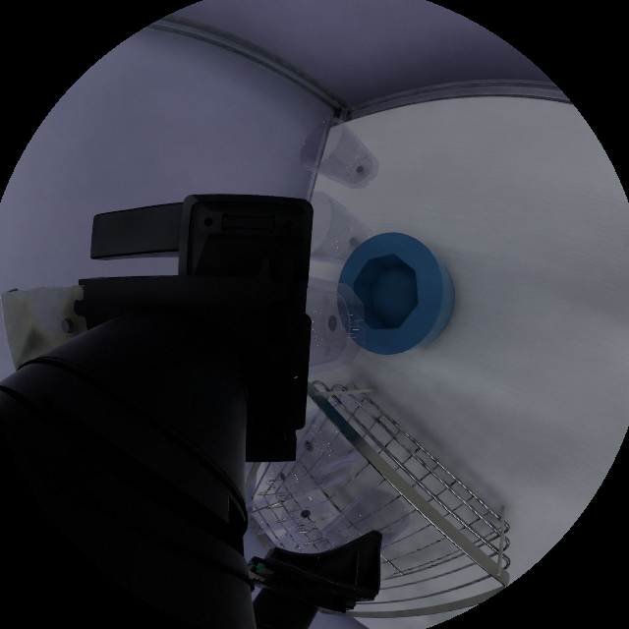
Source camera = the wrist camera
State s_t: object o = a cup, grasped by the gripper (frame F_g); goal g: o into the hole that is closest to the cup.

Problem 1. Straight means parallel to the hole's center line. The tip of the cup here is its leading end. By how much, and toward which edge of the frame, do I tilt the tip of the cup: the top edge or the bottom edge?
4° toward the bottom edge
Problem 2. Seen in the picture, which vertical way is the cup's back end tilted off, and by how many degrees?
Down, 4°
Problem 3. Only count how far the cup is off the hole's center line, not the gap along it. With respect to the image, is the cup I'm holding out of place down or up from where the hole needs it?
down
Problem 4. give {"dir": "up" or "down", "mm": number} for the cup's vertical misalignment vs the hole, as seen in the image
{"dir": "down", "mm": 33.4}
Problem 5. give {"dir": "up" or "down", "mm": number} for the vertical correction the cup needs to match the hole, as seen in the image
{"dir": "up", "mm": 33.4}
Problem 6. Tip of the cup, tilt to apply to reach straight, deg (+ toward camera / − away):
-15°
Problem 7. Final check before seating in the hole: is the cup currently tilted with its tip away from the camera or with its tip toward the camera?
It is tilted with its tip 15° toward the camera.
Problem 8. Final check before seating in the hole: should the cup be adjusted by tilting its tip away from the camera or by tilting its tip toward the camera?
It should be adjusted by tilting its tip 15° away from the camera.
